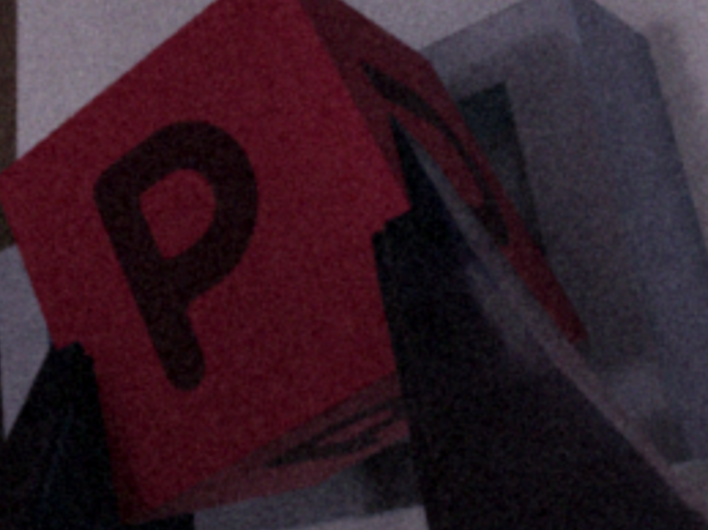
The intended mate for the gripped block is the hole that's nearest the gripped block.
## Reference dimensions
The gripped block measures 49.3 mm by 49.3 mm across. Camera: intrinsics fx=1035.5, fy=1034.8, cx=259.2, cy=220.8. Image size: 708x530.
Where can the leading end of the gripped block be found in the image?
(371, 273)
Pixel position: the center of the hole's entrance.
(400, 279)
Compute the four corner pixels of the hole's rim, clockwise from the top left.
(262, 185), (504, 80), (581, 404), (304, 462)
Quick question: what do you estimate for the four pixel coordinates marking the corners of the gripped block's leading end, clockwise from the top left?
(195, 222), (428, 58), (591, 336), (314, 486)
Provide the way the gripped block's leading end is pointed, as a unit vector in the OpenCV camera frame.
[0.51, 0.12, 0.85]
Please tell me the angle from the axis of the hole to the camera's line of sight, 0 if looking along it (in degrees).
33.7
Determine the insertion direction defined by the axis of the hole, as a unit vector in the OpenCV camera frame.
[0.65, 0.14, 0.74]
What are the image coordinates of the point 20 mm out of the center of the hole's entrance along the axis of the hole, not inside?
(326, 267)
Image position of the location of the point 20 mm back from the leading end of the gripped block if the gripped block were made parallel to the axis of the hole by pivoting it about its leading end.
(291, 259)
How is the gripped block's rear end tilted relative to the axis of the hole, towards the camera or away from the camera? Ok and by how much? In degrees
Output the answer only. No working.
10.6° towards
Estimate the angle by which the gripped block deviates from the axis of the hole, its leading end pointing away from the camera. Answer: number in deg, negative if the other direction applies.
10.6
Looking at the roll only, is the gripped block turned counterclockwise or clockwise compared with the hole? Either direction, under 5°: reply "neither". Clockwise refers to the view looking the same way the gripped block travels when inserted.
counterclockwise
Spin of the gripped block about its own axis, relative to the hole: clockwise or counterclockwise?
counterclockwise
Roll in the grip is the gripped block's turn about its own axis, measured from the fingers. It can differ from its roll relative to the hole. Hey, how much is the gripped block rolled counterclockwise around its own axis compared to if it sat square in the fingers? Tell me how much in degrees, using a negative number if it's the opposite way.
8.5
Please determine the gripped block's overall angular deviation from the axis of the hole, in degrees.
10.6
